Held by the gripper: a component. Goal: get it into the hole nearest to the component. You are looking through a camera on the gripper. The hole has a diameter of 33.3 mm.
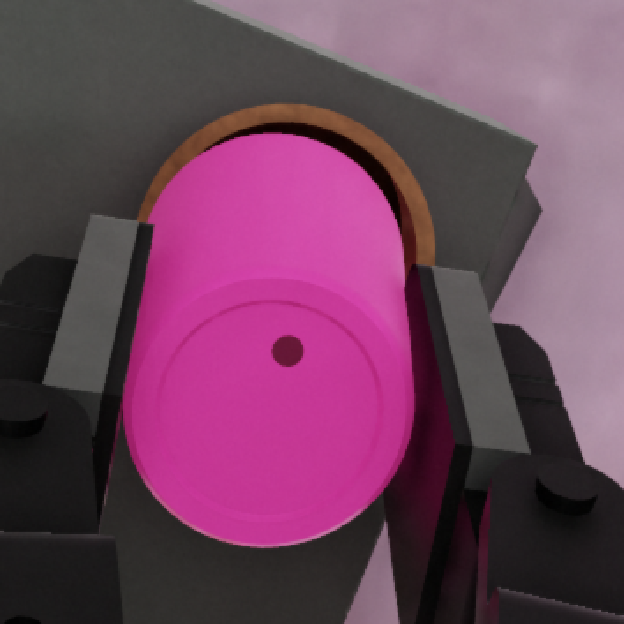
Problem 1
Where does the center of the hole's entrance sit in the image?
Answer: (285, 254)
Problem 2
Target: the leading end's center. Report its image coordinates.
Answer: (272, 259)
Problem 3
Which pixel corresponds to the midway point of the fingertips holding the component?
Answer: (268, 355)
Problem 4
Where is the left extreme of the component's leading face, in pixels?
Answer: (140, 261)
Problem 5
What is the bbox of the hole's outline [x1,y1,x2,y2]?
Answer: [152, 122, 416, 386]
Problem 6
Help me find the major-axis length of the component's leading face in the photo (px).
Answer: 261 px
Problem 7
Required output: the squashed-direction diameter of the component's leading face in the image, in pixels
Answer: 251 px
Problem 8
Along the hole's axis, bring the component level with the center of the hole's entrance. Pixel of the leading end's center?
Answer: (271, 252)
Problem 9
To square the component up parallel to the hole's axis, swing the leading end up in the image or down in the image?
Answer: Down
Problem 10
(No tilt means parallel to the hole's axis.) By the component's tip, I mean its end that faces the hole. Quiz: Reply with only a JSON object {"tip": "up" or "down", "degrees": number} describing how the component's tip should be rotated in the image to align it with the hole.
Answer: {"tip": "down", "degrees": 8}
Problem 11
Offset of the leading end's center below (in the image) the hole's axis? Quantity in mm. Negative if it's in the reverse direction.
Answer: -0.2
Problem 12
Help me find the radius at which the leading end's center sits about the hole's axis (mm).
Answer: 1.7 mm
